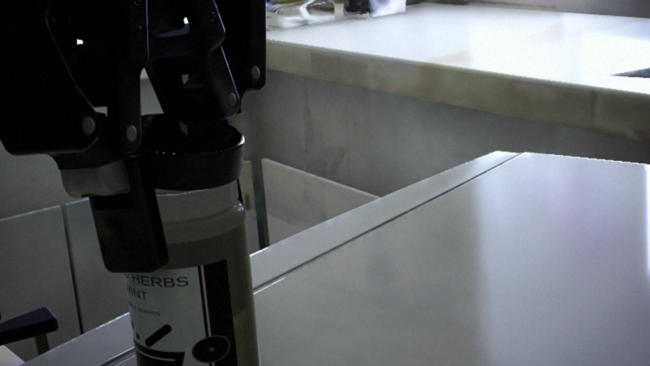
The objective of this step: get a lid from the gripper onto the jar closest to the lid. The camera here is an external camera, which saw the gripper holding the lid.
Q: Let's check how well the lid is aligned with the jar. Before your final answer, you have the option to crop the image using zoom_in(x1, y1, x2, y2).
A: zoom_in(80, 60, 330, 310)
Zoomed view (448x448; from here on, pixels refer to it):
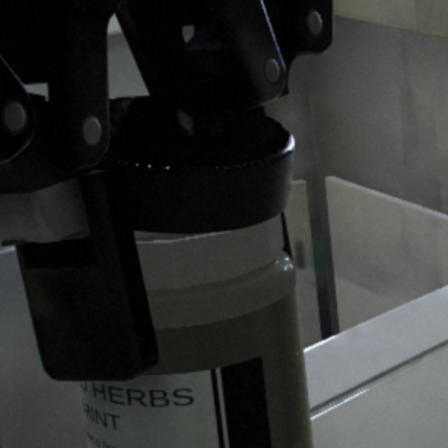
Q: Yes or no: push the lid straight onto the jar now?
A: No. Swing the lid's tail end 9.0° left and 5.6° away from the camera, pivoting on its leading end. Then push it straight on.
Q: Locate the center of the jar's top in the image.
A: (174, 212)
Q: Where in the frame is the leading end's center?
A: (169, 191)
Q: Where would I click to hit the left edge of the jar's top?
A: (68, 225)
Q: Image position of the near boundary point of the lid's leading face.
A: (172, 234)
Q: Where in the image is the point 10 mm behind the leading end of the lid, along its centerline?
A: (171, 139)
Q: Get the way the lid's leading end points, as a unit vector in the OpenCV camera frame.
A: [-0.10, 0.94, 0.34]
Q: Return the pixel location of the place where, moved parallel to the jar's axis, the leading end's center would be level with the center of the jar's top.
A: (171, 213)
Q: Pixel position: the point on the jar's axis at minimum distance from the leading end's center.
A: (171, 190)
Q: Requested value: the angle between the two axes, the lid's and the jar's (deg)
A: 10.6
